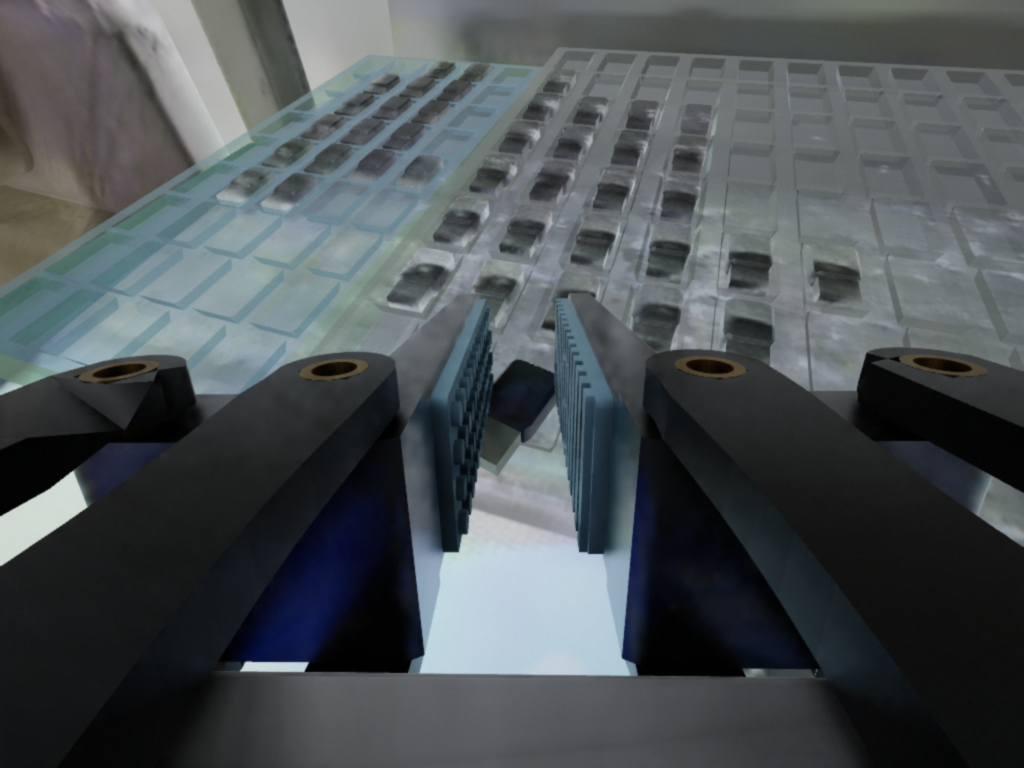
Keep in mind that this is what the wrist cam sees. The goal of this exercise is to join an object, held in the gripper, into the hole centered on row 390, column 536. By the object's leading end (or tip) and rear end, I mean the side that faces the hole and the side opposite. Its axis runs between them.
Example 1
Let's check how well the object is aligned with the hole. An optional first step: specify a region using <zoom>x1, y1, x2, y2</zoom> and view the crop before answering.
<zoom>290, 290, 660, 660</zoom>
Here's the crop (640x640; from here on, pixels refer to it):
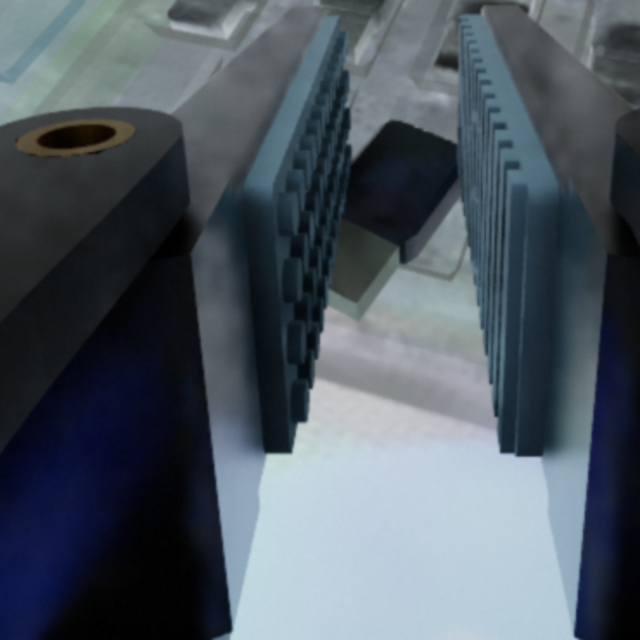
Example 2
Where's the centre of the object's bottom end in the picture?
(380, 229)
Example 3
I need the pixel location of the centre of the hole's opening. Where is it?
(427, 174)
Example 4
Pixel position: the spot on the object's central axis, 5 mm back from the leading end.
(378, 207)
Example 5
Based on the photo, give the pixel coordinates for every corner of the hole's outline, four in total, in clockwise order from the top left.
(401, 90), (510, 112), (457, 276), (333, 244)
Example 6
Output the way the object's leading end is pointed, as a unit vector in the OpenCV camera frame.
[0.04, 0.65, 0.76]
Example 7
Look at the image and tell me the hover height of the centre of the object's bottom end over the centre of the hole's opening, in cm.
0.99 cm
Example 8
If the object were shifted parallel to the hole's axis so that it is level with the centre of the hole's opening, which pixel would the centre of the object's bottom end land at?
(383, 267)
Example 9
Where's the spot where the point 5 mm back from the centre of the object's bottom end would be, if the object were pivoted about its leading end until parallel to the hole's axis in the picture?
(378, 207)
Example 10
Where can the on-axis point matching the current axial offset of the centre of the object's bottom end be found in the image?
(426, 133)
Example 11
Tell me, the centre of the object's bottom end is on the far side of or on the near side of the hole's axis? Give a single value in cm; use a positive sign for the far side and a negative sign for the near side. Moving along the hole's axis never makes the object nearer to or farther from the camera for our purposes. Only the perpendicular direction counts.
-1.75
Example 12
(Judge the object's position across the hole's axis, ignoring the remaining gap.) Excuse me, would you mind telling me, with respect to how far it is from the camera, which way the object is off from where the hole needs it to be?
Too near the camera
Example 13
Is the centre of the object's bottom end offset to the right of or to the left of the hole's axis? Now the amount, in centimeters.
Left, 0.74 cm
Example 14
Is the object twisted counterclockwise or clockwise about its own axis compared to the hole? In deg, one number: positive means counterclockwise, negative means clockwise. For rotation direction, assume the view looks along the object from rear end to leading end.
-14
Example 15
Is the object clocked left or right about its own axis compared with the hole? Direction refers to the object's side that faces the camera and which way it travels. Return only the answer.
Left
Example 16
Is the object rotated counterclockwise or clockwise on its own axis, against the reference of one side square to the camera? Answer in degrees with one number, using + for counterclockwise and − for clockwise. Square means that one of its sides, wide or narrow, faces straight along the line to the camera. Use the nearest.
-36
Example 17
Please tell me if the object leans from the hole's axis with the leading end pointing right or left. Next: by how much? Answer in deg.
0 deg
